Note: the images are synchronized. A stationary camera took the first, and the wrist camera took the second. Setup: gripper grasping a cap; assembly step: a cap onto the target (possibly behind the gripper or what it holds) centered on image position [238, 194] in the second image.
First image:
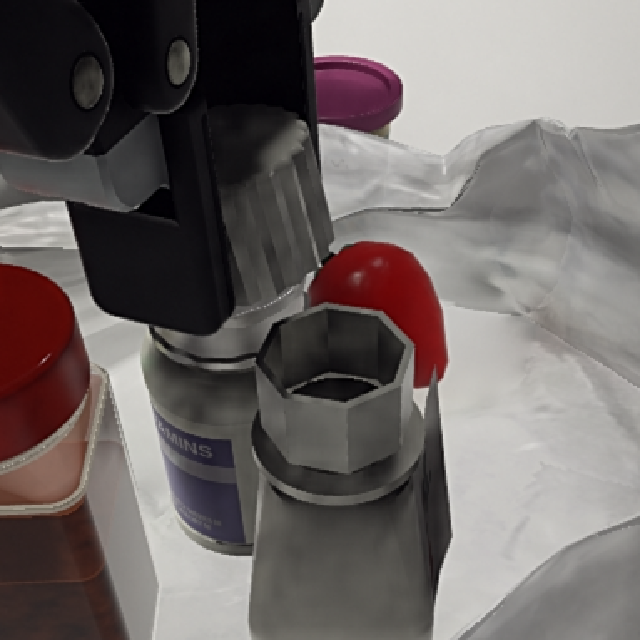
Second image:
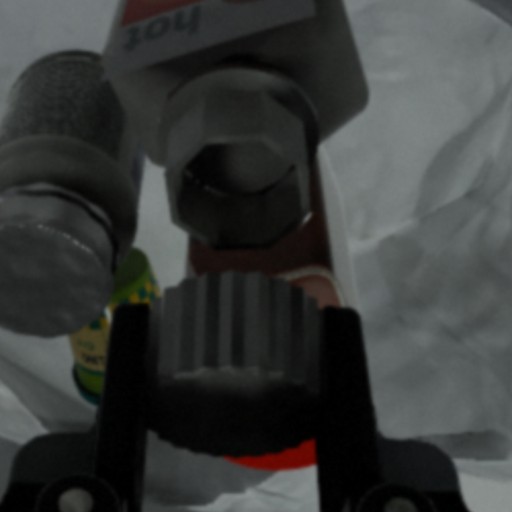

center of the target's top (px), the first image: x=336, y=352
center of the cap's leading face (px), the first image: x=236, y=254
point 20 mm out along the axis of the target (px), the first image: x=332, y=257
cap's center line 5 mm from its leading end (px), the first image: x=227, y=227
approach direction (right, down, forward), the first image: [0.00, 0.72, 0.70]
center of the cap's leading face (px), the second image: x=235, y=326
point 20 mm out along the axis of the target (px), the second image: x=238, y=267
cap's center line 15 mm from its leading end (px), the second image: x=234, y=399
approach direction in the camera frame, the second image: [0.02, -0.74, 0.67]
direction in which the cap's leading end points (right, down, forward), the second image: [0.03, -0.86, 0.51]
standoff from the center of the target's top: 16.6 mm
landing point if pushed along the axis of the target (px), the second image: x=235, y=265
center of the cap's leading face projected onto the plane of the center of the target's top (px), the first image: x=245, y=331
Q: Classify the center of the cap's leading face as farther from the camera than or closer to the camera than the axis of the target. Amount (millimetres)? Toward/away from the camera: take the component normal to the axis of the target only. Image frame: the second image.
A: farther, 17.0 mm
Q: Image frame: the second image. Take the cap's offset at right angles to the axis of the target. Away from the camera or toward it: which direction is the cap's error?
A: Away from the camera.
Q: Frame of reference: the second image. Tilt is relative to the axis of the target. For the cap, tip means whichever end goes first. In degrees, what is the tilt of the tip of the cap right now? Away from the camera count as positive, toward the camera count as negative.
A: -11°
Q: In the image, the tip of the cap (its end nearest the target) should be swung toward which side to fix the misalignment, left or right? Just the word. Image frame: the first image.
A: left
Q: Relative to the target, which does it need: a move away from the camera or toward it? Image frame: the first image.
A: toward
